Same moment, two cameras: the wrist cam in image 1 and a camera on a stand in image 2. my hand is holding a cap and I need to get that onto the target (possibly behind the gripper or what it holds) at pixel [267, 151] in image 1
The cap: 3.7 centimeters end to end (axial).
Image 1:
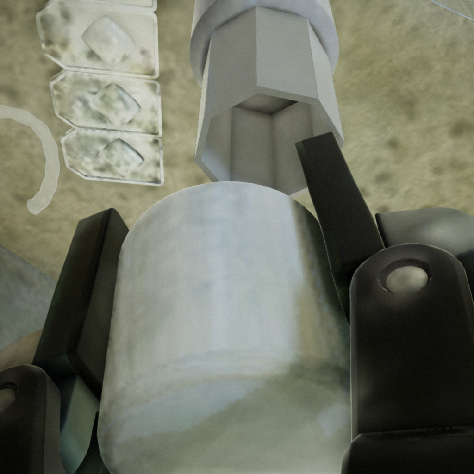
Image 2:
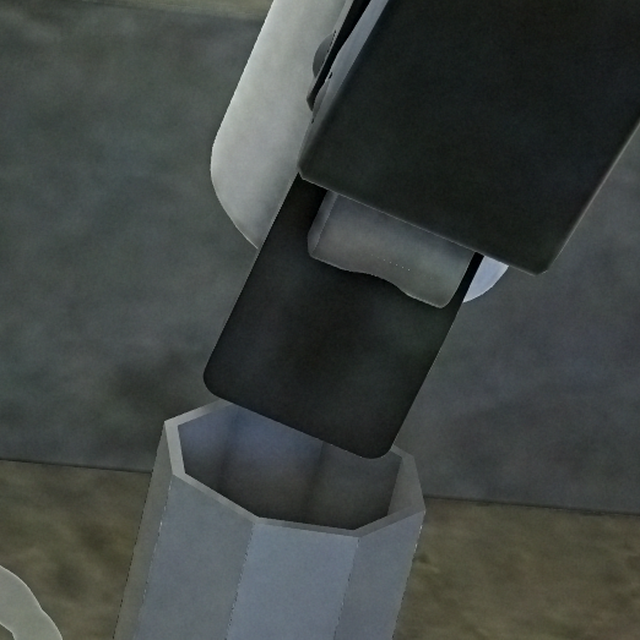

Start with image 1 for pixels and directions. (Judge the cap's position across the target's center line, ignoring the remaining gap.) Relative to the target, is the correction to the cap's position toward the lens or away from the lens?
Toward the lens
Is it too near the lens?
No
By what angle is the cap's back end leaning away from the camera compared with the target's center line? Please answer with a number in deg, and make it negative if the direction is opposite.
-10
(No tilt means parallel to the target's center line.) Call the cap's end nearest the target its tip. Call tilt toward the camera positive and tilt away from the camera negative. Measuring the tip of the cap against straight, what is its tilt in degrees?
-10°
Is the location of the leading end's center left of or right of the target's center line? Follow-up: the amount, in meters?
left, 0.008 m
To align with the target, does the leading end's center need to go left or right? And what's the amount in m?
right, 0.008 m
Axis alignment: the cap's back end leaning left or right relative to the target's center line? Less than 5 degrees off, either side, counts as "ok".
ok
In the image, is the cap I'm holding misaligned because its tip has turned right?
No
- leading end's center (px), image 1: [225, 262]
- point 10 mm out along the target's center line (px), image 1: [268, 185]
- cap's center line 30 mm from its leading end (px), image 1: [233, 410]
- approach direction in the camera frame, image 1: [0.02, -0.73, 0.69]
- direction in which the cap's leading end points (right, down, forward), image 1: [-0.05, -0.60, 0.80]
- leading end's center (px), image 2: [356, 216]
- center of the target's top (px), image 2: [294, 464]
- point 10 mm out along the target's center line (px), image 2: [314, 385]
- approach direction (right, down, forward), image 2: [-0.22, 0.88, 0.43]
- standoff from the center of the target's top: 0.027 m
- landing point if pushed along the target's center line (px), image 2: [303, 430]
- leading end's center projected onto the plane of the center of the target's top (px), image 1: [229, 162]
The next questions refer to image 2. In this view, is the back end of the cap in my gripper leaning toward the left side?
No
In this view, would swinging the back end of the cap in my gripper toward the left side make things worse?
No
